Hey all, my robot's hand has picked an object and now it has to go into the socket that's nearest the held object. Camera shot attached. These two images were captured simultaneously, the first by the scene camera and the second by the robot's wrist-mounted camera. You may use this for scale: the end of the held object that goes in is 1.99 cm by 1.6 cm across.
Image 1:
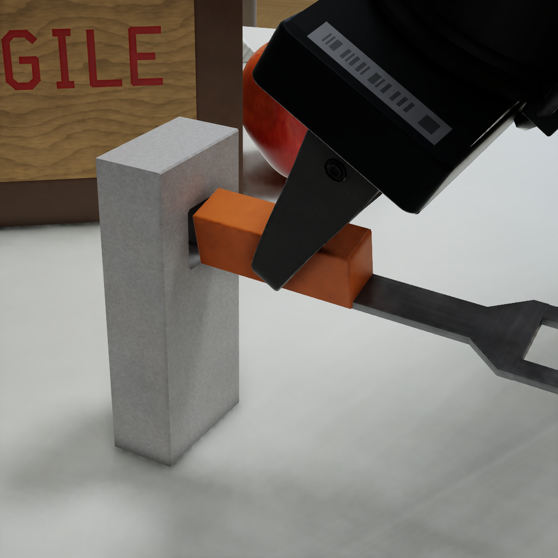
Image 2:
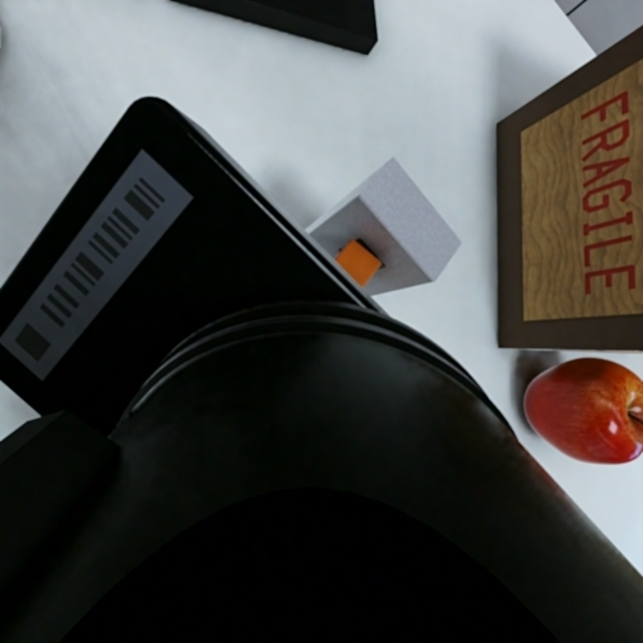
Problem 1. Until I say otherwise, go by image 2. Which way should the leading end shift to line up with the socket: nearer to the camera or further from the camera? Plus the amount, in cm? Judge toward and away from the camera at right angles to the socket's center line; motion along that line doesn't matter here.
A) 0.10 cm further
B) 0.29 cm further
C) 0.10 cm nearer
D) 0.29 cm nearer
B
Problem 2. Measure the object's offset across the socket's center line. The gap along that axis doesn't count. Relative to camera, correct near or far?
Far
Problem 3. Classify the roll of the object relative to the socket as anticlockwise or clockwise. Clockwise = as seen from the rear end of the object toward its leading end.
anticlockwise
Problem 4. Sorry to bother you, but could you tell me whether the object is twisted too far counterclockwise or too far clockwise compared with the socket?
Counterclockwise
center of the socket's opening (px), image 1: [203, 231]
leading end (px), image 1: [208, 225]
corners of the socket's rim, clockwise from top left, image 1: [187, 210], [217, 192], [217, 250], [189, 271]
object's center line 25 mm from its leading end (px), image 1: [278, 245]
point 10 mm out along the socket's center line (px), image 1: [230, 238]
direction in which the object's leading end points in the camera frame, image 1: [-0.87, -0.27, 0.41]
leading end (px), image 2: [360, 258]
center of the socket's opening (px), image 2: [361, 257]
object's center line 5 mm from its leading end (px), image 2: [354, 267]
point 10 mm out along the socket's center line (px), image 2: [348, 273]
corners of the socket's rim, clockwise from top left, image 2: [337, 249], [360, 237], [386, 266], [361, 275]
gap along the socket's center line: 0.23 cm
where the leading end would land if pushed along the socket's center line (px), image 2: [363, 255]
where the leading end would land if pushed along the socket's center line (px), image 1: [202, 223]
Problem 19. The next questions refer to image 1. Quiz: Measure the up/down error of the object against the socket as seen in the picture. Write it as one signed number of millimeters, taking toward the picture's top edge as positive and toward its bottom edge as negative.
+2.2 mm
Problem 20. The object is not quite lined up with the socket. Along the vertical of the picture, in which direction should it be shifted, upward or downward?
Downward
